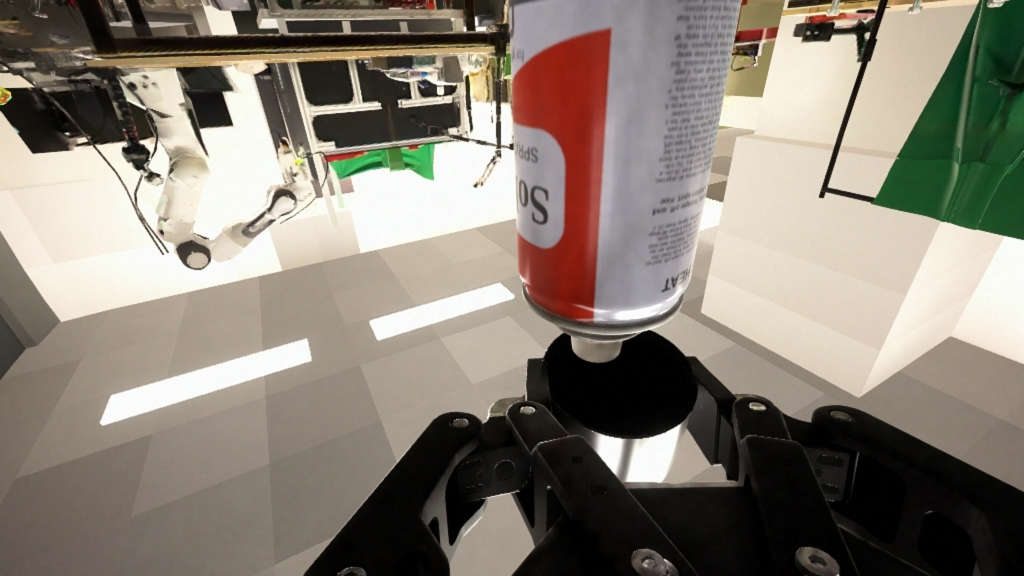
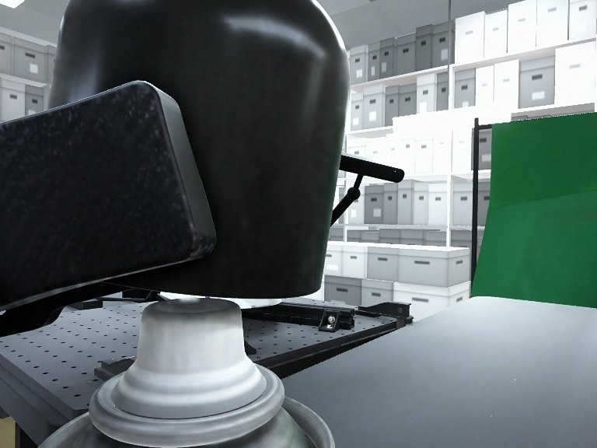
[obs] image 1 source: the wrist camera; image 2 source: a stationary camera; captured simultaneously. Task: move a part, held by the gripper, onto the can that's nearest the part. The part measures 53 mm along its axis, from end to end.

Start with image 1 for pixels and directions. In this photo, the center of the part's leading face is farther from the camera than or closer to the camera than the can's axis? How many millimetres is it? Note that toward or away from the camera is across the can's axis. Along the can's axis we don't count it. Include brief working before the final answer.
Image 1: leading end at (617, 370), can at (596, 348)
Image 2: leading end at (184, 264), can at (193, 304)
Let g be the gap along the axis, d the offset away from image 1's camera, and s the offset to the right in image 1
s ≈ 7.8 mm
In image 1 it looks 6.9 mm out along the axis: 0.8 g - 0.59 d + 0.02 s = 6.9
In image 2 it looks -1.7 mm across the axis (right is positive): 0.99 d + 0.15 s = -1.7
Solving: g = 6.3 mm, d = -2.9 mm
So: 2.9 mm closer

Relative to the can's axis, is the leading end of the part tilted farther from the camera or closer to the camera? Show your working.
Leading end at (617, 370)
50 mm back along its center line: (604, 452)
If it were straight, that would be at (607, 467)
The difference has a component of 14.2 px farther from the camera
At about 1.99 px/mm, that's 14.2 / 1.99 = 7.1 mm
Its back end leans asin(7.1 / 50) = 8° that way, so its leading end points closer to the camera
So: closer

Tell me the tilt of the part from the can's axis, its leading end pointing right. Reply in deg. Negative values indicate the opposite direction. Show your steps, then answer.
Leading end at (617, 370)
50 mm back along its center line: (604, 452)
If it were straight, that would be at (607, 467)
The difference has a component of 3.9 px left
At about 2.52 px/mm, that's 3.9 / 2.52 = 1.5 mm
Its back end leans asin(1.5 / 50) = 2° that way, so its leading end points right
So: 2
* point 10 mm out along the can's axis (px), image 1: (594, 371)
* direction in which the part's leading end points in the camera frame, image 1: [-0.04, -0.80, -0.60]
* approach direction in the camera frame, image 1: [-0.04, -0.88, -0.48]
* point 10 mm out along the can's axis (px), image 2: (194, 247)
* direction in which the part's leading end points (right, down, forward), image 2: [-0.16, 0.99, 0.02]
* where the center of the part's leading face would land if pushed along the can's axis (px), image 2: (184, 296)
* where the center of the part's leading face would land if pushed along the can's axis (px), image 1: (618, 356)

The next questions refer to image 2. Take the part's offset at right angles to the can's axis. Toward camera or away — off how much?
8.1 mm away from the camera.
